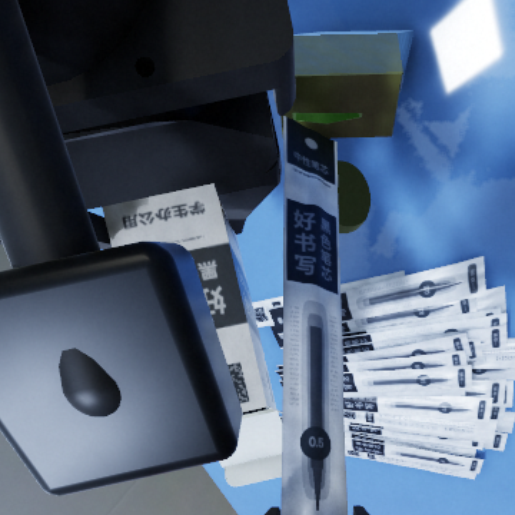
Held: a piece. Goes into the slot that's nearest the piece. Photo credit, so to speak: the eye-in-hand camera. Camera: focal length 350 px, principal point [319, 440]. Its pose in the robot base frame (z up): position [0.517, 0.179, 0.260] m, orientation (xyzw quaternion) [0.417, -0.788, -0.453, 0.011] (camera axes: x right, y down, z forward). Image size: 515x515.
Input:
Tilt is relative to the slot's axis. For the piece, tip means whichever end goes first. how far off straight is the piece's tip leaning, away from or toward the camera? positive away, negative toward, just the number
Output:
-6°

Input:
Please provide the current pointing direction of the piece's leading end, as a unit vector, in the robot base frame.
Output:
[0.56, -0.08, -0.82]

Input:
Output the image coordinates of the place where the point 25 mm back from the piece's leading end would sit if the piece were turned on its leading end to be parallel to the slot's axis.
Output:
[311, 170]

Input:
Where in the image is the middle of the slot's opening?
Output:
[327, 118]

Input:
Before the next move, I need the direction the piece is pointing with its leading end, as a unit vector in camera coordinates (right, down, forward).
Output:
[-0.01, -0.98, 0.21]

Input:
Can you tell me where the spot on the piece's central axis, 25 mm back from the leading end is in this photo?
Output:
[311, 176]

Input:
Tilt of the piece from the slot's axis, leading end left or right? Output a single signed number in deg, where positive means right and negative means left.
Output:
1

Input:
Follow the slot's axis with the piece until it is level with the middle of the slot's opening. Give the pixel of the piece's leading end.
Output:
[310, 118]

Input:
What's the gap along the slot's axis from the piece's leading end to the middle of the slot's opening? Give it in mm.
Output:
7 mm

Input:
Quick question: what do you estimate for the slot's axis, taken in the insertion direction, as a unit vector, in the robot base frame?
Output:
[0.51, 0.00, -0.86]
